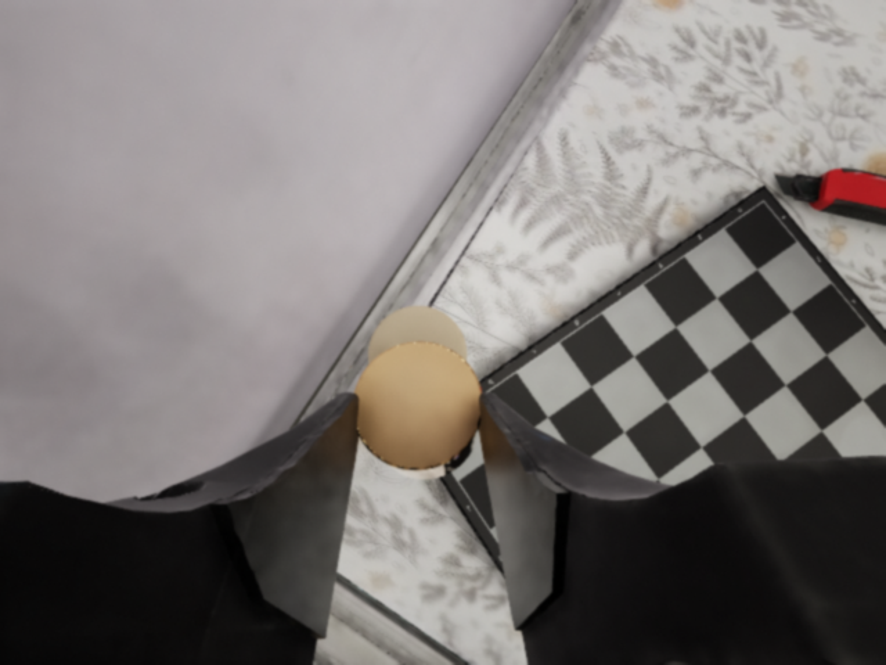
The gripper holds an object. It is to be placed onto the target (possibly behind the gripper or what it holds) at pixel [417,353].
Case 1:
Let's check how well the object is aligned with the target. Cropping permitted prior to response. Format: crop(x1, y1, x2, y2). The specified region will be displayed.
crop(240, 200, 620, 580)
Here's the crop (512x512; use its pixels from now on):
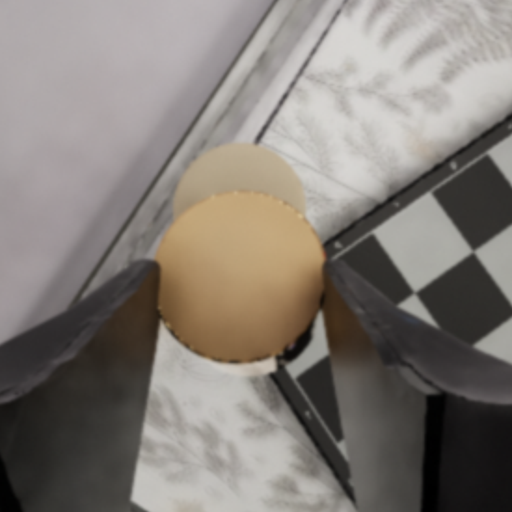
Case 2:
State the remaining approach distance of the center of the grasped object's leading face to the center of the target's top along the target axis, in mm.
Hard to tell when looking along the axis: about 0 to 15 mm. A look from the side would help.
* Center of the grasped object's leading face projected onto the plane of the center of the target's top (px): x=251, y=299
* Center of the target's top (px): x=239, y=207
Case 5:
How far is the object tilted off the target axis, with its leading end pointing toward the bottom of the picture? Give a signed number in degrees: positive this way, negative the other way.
14
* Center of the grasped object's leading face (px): x=250, y=300
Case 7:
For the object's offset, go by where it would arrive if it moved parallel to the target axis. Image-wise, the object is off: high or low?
Low
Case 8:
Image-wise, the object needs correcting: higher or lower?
Higher
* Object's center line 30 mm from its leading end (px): x=241, y=277
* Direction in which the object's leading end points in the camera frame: [0.04, 0.39, 0.92]
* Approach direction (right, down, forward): [0.00, 0.15, 0.99]
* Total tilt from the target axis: 15°
